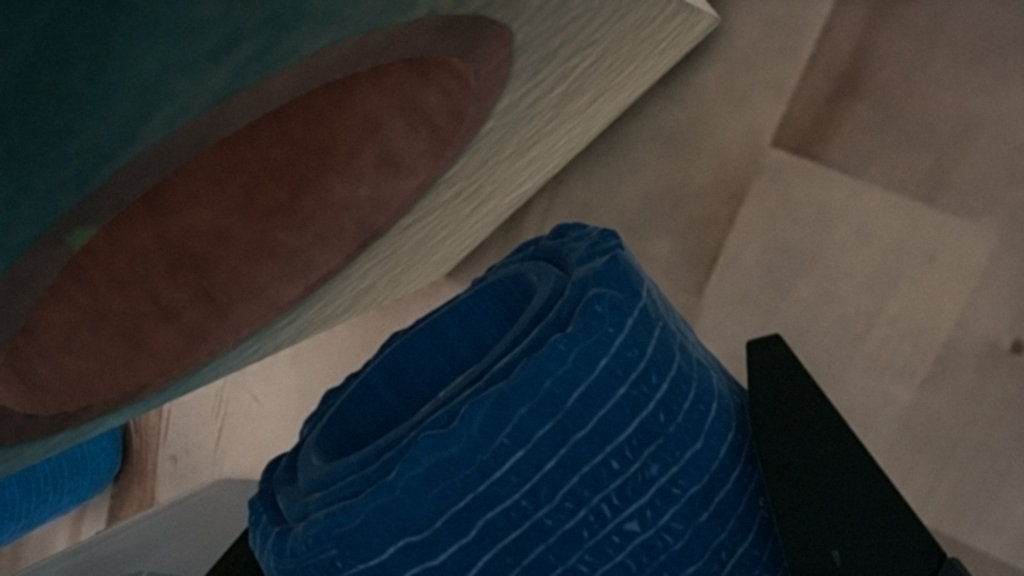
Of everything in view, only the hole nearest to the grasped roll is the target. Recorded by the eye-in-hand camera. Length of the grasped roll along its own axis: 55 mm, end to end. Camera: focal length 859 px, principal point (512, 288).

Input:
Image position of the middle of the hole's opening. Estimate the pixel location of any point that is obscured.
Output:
(264, 245)
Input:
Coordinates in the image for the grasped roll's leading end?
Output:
(416, 356)
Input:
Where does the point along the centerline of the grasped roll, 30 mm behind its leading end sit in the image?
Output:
(585, 560)
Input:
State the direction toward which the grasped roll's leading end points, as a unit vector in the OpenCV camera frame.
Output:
[-0.60, -0.77, -0.23]
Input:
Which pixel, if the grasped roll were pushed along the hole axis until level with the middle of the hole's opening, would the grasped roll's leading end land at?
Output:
(306, 217)
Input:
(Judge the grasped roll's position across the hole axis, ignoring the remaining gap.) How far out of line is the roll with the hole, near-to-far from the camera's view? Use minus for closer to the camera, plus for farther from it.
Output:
+0.8 mm
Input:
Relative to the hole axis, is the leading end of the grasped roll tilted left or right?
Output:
Left
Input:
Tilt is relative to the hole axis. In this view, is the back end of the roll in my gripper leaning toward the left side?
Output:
No
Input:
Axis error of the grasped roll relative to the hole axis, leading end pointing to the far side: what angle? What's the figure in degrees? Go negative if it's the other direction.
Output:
-17
